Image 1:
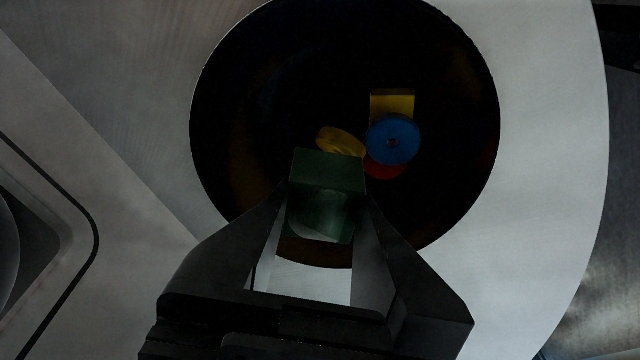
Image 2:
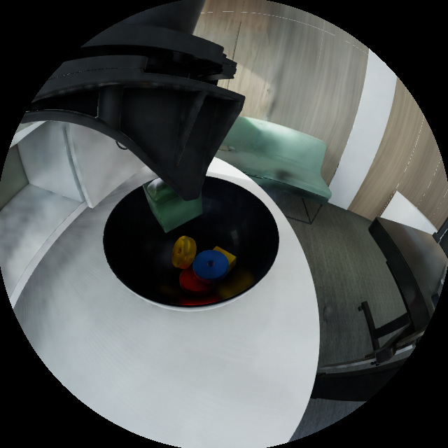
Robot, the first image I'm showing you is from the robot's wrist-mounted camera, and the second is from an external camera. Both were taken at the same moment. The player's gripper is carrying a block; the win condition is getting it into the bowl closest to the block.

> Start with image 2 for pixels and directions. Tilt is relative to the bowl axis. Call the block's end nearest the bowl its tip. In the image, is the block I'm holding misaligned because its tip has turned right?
Yes

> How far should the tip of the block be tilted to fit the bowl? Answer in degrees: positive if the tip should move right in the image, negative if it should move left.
-6°

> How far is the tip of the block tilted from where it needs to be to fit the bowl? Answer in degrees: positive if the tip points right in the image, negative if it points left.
+6°

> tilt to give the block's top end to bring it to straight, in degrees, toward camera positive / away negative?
-5°

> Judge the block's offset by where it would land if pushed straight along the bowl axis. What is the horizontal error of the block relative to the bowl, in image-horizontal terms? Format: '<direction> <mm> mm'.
left 14.2 mm

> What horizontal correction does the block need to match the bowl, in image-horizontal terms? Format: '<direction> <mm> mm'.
right 14.2 mm

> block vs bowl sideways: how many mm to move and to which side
14.2 mm, right
